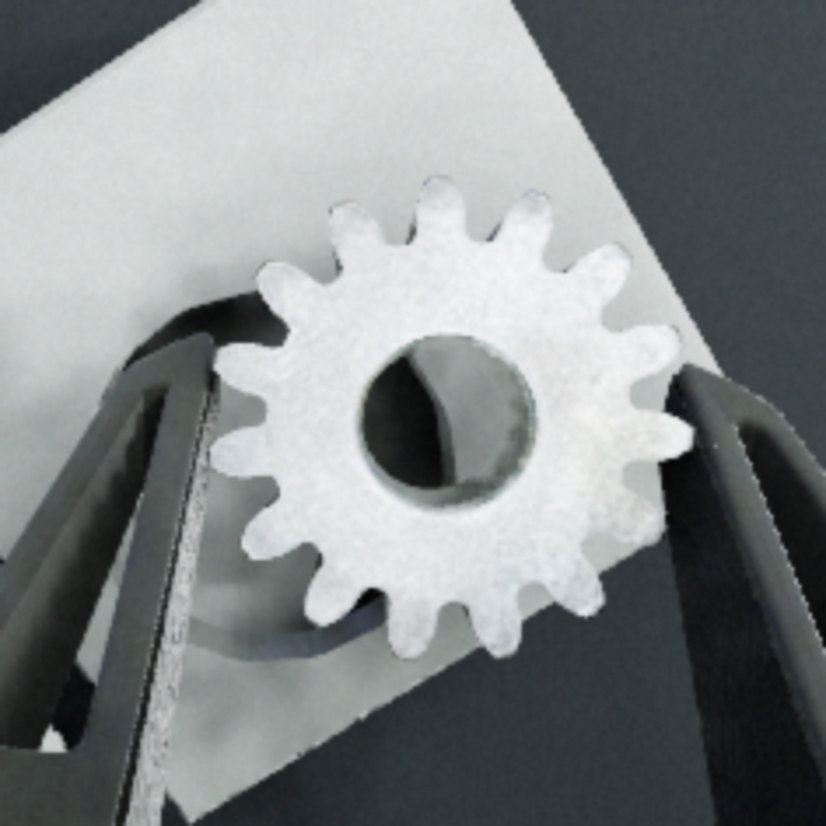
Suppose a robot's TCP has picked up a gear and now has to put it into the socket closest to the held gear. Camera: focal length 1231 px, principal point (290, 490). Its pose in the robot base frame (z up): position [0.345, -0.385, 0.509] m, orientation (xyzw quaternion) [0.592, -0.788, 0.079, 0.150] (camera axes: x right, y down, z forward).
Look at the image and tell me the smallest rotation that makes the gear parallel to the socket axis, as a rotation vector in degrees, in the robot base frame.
[3, -7, 2]
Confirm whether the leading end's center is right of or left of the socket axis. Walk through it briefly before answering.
Leading end at (430, 419), socket at (269, 481)
Gap along the axis ≈ 16.8 mm
Pushed straight in, it lands at (411, 403)
Its miss has a component of 141.3 px right
Scale that way ≈ 8.27 px/mm
Offset = 141.3 / 8.27 = 17.1 mm
Final answer: right
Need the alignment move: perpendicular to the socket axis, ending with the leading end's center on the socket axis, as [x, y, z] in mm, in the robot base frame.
[-4.8, 17.8, -6.3]
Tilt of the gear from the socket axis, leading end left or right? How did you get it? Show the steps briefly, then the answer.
Leading end at (430, 419)
20 mm back along its center line: (443, 422)
If it were straight, that would be at (460, 446)
The difference has a component of 17.3 px left
At about 10.99 px/mm, that's 17.3 / 10.99 = 1.6 mm
Its back end leans asin(1.6 / 20) = 5° that way, so its leading end points right
Final answer: right
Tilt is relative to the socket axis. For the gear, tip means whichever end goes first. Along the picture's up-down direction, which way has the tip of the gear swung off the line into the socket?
Downward
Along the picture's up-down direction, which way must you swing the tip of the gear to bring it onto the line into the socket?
Upward
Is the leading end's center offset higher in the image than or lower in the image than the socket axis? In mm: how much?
9.4 mm higher
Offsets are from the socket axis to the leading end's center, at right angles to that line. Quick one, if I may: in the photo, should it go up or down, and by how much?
Down, 9.4 mm
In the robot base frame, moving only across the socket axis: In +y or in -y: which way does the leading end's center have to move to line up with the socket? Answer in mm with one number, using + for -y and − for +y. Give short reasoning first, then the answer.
Move right ≈ -17.1 mm, along [-0.25, -0.92, 0.31]
Move down in the image ≈ 9.4 mm, along [-0.97, 0.23, -0.11]
y: -17.1 × -0.92 + 9.4 × 0.23 = 17.9 mm
Final answer: -17.9
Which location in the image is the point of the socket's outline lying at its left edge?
(80, 482)
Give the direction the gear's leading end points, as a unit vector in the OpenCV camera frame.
[0.06, -0.07, 1.00]
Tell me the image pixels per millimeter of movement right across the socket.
8.3
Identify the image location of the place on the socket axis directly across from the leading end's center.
(270, 507)
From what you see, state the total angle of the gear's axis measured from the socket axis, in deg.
8
